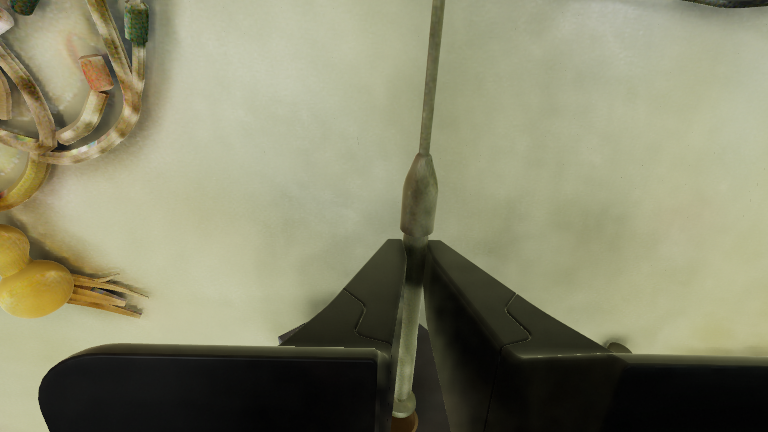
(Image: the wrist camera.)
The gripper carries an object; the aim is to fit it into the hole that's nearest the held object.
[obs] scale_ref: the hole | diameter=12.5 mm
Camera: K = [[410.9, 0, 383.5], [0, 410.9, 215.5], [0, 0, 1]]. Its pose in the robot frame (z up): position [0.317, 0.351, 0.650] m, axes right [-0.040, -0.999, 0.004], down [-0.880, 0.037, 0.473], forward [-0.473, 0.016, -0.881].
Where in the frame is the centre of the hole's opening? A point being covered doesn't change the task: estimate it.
x=396, y=420

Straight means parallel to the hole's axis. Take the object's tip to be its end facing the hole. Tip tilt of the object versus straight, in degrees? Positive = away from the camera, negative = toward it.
+3°

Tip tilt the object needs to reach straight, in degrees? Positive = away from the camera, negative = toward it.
-3°

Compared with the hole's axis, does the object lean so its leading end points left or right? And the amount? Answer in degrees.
left, 5°

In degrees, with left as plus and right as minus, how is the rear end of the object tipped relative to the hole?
-5°

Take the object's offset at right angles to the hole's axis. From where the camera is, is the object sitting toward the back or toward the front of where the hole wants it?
back

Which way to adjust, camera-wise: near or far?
Near.

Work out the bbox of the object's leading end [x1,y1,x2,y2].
[384, 392, 414, 420]

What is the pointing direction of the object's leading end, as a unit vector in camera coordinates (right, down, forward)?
[-0.04, 0.86, 0.51]

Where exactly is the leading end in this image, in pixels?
x=399, y=406

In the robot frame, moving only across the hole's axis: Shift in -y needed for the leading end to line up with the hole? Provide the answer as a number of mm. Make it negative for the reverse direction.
-1

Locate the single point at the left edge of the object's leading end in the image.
x=384, y=405

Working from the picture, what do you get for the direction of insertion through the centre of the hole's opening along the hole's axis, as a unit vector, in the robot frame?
[-1.00, 0.00, 0.00]

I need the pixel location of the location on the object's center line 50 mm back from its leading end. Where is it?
x=410, y=291

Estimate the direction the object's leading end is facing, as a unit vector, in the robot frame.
[-1.00, 0.08, -0.04]

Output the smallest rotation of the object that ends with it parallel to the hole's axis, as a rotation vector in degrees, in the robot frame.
[0, 3, 5]
